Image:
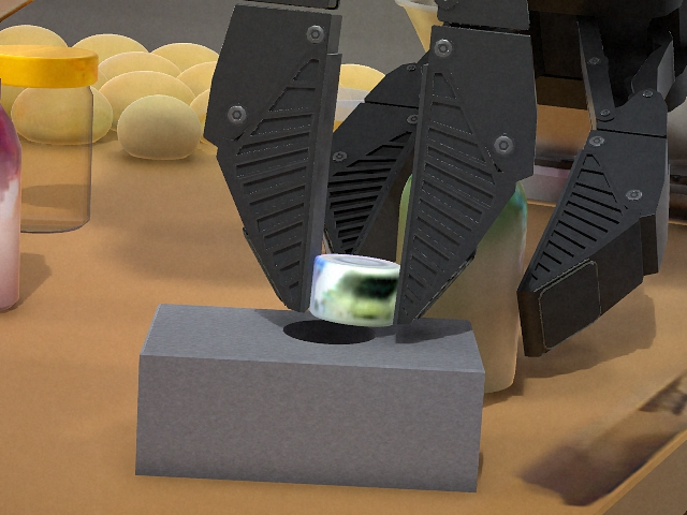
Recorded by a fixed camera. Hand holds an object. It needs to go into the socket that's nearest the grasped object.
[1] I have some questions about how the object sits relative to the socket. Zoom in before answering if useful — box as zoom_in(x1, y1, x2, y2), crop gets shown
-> zoom_in(260, 200, 520, 460)
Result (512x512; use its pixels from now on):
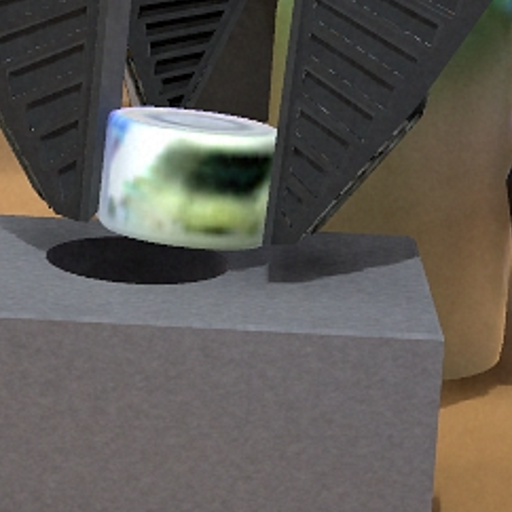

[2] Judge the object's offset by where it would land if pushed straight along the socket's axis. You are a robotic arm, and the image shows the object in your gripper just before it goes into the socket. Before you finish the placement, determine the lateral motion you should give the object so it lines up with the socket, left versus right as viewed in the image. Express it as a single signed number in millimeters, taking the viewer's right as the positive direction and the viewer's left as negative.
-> -5.6 mm

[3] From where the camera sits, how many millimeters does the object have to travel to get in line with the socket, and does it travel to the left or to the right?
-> 5.6 mm, to the left

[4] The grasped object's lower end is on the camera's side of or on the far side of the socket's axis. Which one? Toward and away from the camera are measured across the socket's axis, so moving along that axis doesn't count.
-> Far side

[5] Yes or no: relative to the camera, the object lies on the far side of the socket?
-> Yes

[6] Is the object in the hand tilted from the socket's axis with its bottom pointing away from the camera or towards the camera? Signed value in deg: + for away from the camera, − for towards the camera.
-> -5

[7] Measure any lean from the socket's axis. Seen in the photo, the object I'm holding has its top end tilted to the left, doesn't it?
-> No

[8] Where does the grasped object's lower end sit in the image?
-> (183, 233)

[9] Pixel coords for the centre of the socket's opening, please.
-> (138, 260)

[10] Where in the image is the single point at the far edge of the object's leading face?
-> (182, 220)

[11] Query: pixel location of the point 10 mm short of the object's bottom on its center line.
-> (192, 158)

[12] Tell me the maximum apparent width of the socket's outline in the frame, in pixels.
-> 185

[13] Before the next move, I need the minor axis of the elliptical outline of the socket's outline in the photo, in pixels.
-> 47

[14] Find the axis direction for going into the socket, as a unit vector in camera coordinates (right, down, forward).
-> [-0.06, 0.97, 0.22]

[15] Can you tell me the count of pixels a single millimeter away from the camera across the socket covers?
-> 2.0

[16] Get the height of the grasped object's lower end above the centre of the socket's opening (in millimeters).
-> 2.9

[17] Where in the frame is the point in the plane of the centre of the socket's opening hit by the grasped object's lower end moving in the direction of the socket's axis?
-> (181, 255)
